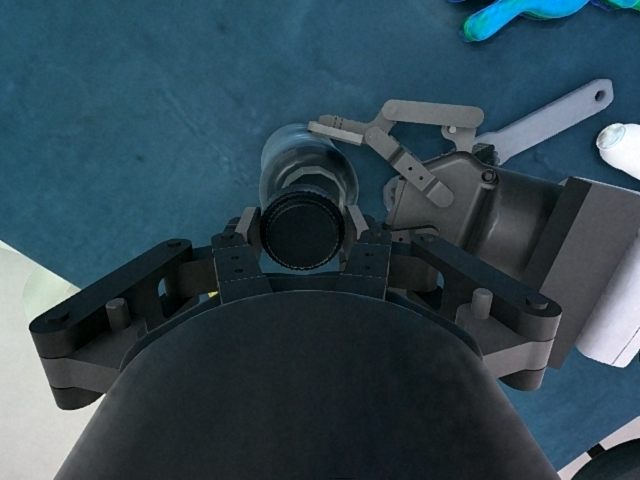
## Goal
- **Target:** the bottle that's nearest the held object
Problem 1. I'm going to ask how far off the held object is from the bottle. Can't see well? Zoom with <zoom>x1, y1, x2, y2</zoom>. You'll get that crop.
<zoom>240, 130, 390, 280</zoom>
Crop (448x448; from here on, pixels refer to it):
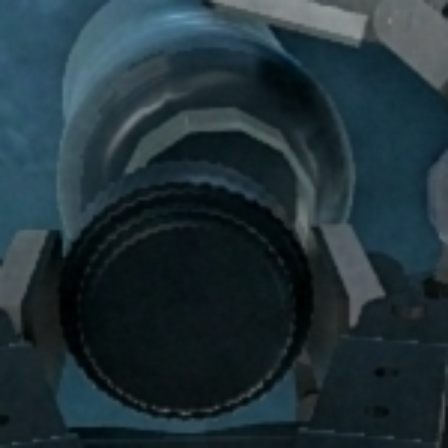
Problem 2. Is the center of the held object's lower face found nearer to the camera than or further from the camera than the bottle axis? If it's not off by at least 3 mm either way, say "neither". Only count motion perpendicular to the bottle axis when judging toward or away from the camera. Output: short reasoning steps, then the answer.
Leading end at x=185, y=276, bottle at x=218, y=219
Gap along the axis ≈ 9.7 mm
Pushed straight on, it lands at x=182, y=258
Its miss has a component of 29.0 px further from the camera
Scale that way ≈ 5.3 px/mm
Offset = 29.0 / 5.3 = 5.5 mm
Answer: Further
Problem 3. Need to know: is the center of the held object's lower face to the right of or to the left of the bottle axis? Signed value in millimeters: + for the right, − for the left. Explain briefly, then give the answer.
Leading end at x=185, y=276, bottle at x=218, y=219
Gap along the axis ≈ 9.7 mm
Pushed straight on, it lands at x=182, y=258
Its miss has a component of 44.0 px to the left
Scale that way ≈ 5.56 px/mm
Offset = 44.0 / 5.56 = 7.9 mm
Answer: -7.9
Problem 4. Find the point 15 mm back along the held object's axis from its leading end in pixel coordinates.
x=185, y=308
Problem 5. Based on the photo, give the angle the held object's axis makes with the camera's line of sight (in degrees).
20
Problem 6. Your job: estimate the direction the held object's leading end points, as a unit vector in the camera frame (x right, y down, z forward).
[-0.04, -0.38, 0.92]
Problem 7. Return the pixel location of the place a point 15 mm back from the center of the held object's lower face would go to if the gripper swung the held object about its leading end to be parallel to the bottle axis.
x=191, y=308
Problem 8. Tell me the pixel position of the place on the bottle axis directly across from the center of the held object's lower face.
x=223, y=236
